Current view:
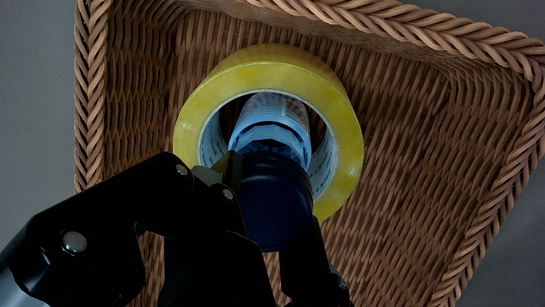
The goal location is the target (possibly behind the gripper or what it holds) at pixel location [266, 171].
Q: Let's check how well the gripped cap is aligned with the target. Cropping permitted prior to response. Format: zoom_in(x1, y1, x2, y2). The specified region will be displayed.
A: zoom_in(170, 100, 350, 280)
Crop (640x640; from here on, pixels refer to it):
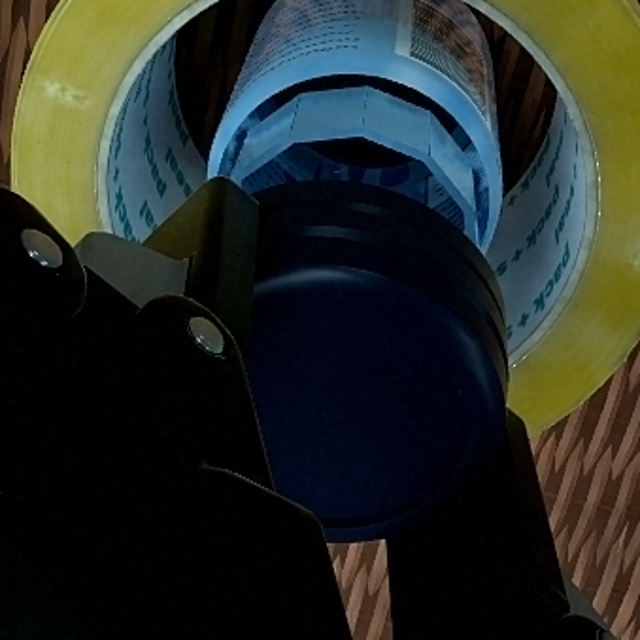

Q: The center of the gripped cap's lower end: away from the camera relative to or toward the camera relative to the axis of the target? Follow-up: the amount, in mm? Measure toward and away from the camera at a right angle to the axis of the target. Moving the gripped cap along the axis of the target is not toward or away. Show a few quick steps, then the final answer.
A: Leading end at x=336, y=320, target at x=344, y=252
Gap along the axis ≈ 19.2 mm
Pushed straight on, it lands at x=346, y=253
Its miss has a component of 0.8 px away from the camera
Scale that way ≈ 6.08 px/mm
Offset = 0.8 / 6.08 = 0.1 mm
Answer: away, 0.1 mm

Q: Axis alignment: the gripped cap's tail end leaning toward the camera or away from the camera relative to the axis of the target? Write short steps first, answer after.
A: Leading end at x=336, y=320
20 mm back along its center line: x=320, y=422
If it were straight, that would be at x=323, y=405
The difference has a component of 18.7 px away from the camera
At about 6.95 px/mm, that's 18.7 / 6.95 = 2.7 mm
Its tail end leans asin(2.7 / 20) = 8° that way, so its leading end points toward the camera
Answer: away
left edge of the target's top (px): x=209, y=232
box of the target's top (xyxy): [211, 128, 477, 366]
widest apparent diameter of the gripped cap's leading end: 338 px
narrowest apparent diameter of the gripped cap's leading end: 267 px
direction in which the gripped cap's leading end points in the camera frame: [0.08, -0.54, 0.84]
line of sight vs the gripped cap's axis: 38°
